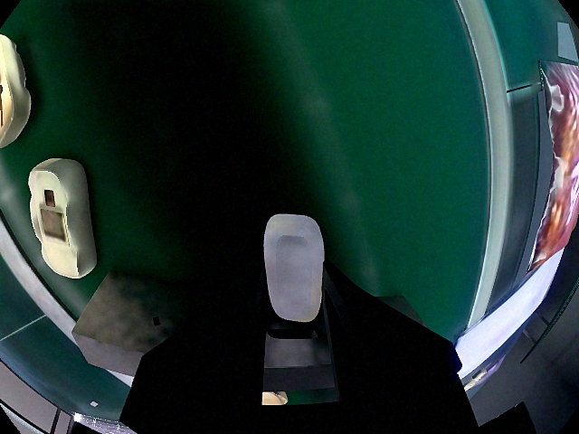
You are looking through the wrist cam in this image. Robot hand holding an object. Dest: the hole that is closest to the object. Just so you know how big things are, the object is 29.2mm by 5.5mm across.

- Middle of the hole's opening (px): (293,334)
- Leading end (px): (295,318)
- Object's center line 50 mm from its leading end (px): (293,254)
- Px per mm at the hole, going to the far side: 1.2
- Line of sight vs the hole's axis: 42°
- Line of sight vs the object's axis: 36°
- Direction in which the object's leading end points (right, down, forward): [0.03, 0.87, 0.49]
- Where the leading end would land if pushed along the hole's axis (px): (292,327)

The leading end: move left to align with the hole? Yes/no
No

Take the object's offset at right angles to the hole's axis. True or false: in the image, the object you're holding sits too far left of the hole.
True

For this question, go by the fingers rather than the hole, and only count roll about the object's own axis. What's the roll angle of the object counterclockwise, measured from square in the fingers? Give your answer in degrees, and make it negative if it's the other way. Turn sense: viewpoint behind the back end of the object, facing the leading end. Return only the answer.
-13

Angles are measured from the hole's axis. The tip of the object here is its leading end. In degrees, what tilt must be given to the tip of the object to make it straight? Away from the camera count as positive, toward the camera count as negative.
-12°

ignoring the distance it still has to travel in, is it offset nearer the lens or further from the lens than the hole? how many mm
further from the lens, 5.6 mm

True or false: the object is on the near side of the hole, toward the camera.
False

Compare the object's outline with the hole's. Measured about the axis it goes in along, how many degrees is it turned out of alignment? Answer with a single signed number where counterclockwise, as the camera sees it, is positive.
-22 degrees

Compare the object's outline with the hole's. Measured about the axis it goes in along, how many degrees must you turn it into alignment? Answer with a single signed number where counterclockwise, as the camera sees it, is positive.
+22 degrees

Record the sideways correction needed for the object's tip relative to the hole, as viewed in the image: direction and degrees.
Left, 12°

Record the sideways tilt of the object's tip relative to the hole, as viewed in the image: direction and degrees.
Right, 12°
